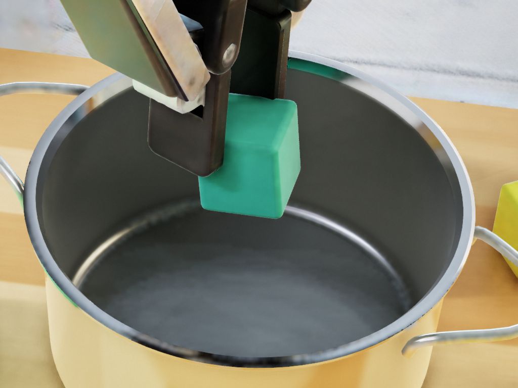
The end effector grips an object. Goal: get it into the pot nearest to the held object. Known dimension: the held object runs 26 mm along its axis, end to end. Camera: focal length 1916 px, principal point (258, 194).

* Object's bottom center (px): (251, 190)
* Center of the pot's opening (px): (250, 192)
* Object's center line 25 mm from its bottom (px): (246, 121)
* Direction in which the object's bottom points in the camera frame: [0.06, 0.77, 0.64]
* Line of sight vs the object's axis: 50°
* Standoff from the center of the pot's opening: 1.9 mm
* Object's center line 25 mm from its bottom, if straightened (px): (256, 127)
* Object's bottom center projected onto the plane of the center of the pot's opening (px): (251, 195)
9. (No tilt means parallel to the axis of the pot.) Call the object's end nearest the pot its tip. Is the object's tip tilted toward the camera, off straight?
Yes.
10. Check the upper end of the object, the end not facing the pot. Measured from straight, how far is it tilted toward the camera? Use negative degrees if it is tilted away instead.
-5°
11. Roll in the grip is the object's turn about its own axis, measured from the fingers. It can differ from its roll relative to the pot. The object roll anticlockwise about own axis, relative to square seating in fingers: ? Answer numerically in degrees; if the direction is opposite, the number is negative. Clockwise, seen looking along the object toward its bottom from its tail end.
+19
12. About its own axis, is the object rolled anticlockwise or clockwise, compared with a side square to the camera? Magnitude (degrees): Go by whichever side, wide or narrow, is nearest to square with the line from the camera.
Clockwise, 18°
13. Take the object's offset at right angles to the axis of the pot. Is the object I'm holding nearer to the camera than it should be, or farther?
It's nearer than it should be.
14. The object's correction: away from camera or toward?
Away from the camera.
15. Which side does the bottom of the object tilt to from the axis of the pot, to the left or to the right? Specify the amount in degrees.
Right, 7°
